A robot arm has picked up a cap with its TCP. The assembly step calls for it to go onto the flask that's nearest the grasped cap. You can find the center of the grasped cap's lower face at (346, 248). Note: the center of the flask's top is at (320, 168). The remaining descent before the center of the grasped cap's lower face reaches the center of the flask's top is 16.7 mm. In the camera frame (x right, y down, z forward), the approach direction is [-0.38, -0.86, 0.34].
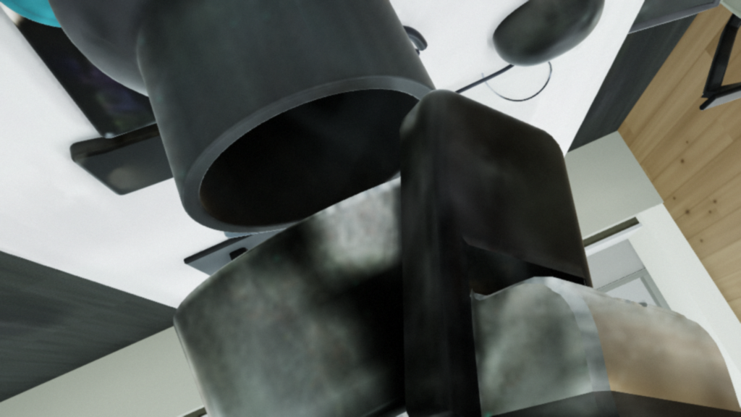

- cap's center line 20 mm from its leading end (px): (402, 366)

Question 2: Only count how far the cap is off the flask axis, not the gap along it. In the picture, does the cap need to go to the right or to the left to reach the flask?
It needs to go to the right.

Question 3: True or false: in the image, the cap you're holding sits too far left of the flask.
True

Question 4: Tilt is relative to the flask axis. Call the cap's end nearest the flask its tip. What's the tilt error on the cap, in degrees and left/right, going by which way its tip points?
2.9° left

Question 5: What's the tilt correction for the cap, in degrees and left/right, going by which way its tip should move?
2.9° right
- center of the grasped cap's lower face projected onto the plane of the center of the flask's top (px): (310, 161)

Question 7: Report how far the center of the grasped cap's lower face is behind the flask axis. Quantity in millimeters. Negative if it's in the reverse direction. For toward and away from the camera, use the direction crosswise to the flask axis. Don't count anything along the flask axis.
-4

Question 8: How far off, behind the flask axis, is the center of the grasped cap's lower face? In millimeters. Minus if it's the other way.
-4
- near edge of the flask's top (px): (291, 95)
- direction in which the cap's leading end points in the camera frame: [-0.43, -0.87, 0.23]

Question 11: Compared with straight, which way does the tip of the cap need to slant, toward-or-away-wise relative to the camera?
Away from the camera
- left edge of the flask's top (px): (191, 221)
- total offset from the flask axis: 4 mm
